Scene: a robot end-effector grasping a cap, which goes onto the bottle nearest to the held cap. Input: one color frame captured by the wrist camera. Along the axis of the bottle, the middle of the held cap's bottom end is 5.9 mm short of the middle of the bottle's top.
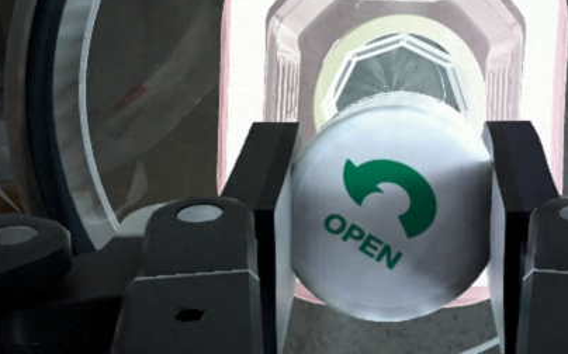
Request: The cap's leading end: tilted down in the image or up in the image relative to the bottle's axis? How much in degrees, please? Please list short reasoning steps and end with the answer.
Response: Leading end at (396, 192)
20 mm back along its center line: (395, 212)
If it were straight, that would be at (397, 207)
The difference has a component of 4.7 px down in the image
At about 7.22 px/mm, that's 4.7 / 7.22 = 0.7 mm
Its tail end leans asin(0.7 / 20) = 2° that way, so its leading end points up in the image
Answer: Up, 2°

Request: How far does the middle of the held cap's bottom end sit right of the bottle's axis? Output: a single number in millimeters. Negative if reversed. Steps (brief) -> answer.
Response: Leading end at (396, 192), bottle at (398, 110)
Gap along the axis ≈ 5.9 mm
Pushed straight on, it lands at (396, 188)
Its miss has a component of 2.7 px left
Scale that way ≈ 6.13 px/mm
Offset = 2.7 / 6.13 = 0.4 mm
Answer: -0.4

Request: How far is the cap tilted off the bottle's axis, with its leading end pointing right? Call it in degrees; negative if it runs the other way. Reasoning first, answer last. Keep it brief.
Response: Leading end at (396, 192)
20 mm back along its center line: (395, 212)
If it were straight, that would be at (397, 207)
The difference has a component of 1.7 px left
At about 7.22 px/mm, that's 1.7 / 7.22 = 0.2 mm
Its tail end leans asin(0.2 / 20) = 1° that way, so its leading end points right
Answer: 1

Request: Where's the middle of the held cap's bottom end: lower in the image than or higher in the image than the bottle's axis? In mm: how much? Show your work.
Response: Leading end at (396, 192), bottle at (398, 110)
Gap along the axis ≈ 5.9 mm
Pushed straight on, it lands at (396, 188)
Its miss has a component of 78.0 px down in the image
Scale that way ≈ 6.13 px/mm
Offset = 78.0 / 6.13 = 12.7 mm
Answer: Lower, 12.7 mm
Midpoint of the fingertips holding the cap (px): (394, 181)
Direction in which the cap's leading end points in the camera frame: [-0.02, -0.03, 1.00]
